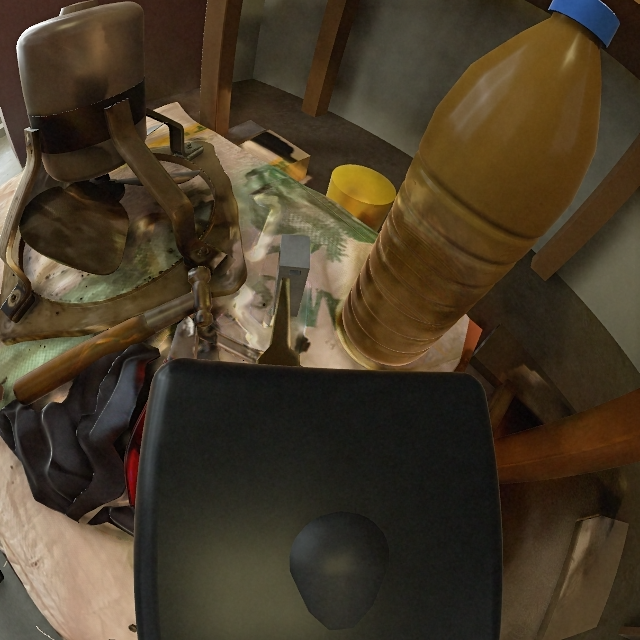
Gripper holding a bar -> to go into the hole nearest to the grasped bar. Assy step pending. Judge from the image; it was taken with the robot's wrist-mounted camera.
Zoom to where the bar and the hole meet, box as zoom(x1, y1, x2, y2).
zoom(240, 220, 340, 320)
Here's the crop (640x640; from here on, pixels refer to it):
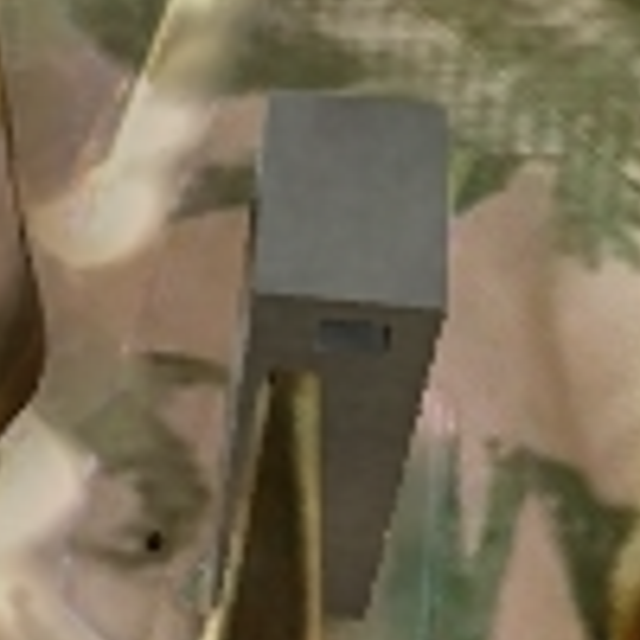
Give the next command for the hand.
Twist the bar 16 degrees anticlockwise, as seen from its rear end. Move the bar 7 mm to the right and 7 mm further from the camera. Then slide it straight in.
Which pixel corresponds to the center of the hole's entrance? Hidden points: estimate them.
(352, 337)
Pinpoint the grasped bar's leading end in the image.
(288, 381)
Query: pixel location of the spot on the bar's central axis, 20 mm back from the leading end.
(276, 545)
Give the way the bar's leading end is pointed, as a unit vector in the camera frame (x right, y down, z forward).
[0.00, -0.87, 0.49]
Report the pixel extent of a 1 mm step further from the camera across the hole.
5.7
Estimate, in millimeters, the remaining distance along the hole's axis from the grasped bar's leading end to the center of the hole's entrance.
11 mm
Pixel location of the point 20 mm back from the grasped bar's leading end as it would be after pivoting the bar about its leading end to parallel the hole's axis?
(281, 543)
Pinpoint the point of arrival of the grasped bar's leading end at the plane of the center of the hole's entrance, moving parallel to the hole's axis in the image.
(293, 296)
